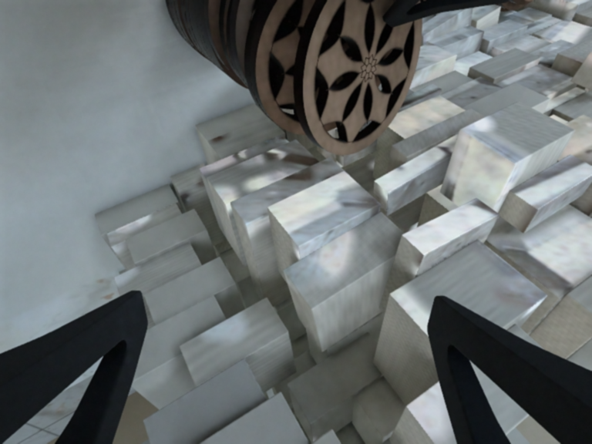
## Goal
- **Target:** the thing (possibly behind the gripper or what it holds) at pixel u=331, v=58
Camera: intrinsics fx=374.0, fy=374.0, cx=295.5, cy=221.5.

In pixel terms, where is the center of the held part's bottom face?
(358, 65)

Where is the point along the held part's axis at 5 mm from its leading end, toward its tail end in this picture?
(363, 67)

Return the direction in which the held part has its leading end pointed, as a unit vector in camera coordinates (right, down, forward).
[-0.68, -0.44, 0.59]

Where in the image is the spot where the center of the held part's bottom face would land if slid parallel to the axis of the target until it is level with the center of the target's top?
(339, 54)

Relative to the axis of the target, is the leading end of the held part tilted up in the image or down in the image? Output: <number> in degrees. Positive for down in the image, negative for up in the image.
12.5

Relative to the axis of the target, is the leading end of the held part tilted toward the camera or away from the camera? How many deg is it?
Toward, 6.0°

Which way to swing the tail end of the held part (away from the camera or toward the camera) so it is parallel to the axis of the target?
Toward

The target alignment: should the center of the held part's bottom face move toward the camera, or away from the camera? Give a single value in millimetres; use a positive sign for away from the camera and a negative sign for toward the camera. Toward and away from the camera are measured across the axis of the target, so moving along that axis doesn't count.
-5.4
